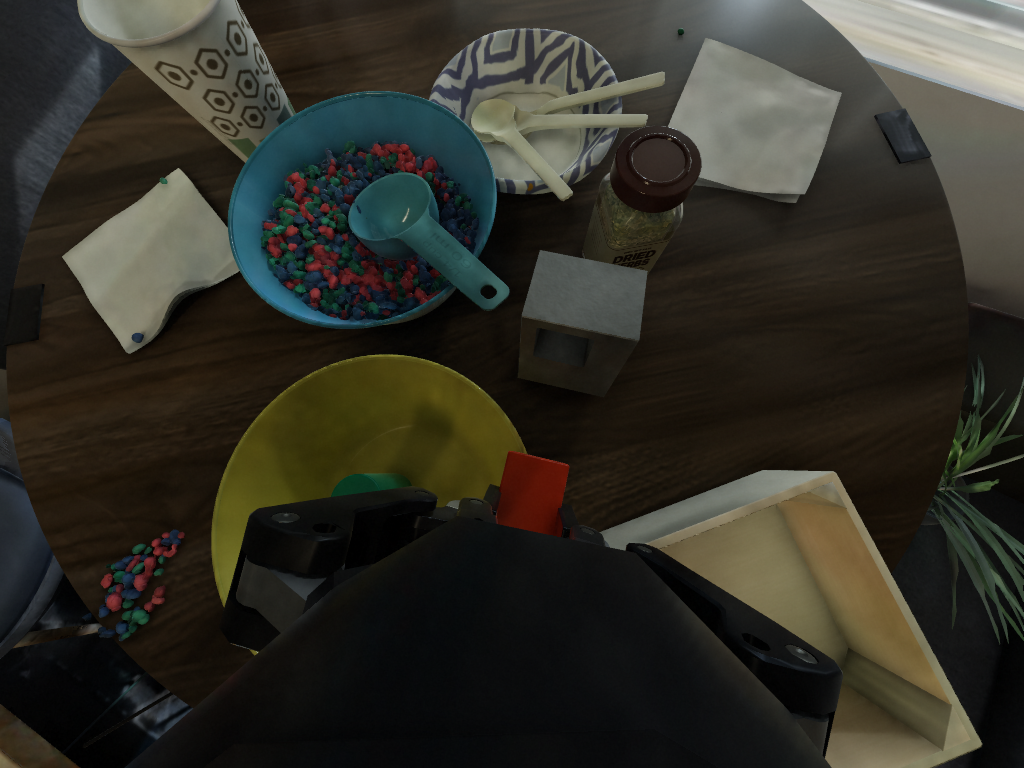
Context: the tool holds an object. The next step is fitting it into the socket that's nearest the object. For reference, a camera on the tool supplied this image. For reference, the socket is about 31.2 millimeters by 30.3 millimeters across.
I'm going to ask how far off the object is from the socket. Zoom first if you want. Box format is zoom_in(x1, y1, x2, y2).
zoom_in(420, 300, 700, 580)
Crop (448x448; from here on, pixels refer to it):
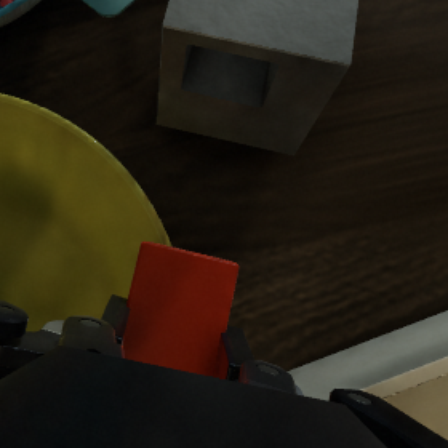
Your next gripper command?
Swing the object's tail end 14 degrees nearer to the camera, pivoting on its leading end. Move the object 4 mm nearer to the camera. Then guide it straight in.
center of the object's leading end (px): (188, 251)
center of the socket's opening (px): (226, 78)
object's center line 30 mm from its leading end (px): (166, 350)
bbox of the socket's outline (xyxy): [180, 43, 280, 108]
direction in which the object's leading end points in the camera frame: [0.23, -0.96, 0.17]
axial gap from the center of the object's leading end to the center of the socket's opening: 61 mm
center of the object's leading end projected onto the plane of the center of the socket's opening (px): (224, 84)
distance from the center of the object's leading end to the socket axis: 4 mm
